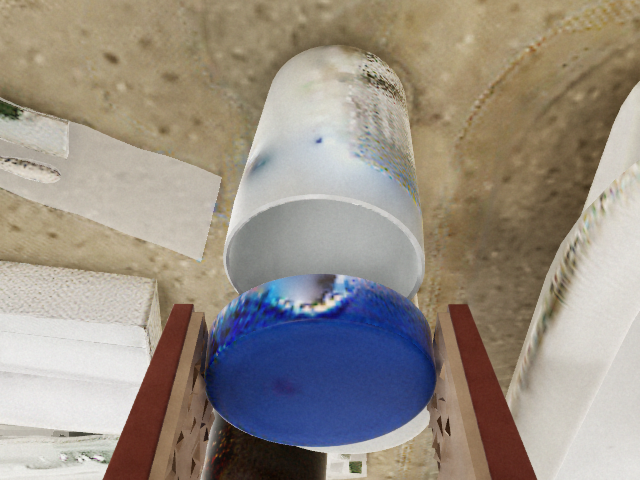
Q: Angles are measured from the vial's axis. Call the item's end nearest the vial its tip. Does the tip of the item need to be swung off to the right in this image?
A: Yes.
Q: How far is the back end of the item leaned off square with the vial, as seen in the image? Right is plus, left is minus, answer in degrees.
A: 5°
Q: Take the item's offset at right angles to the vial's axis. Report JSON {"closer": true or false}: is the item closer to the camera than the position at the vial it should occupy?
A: {"closer": false}
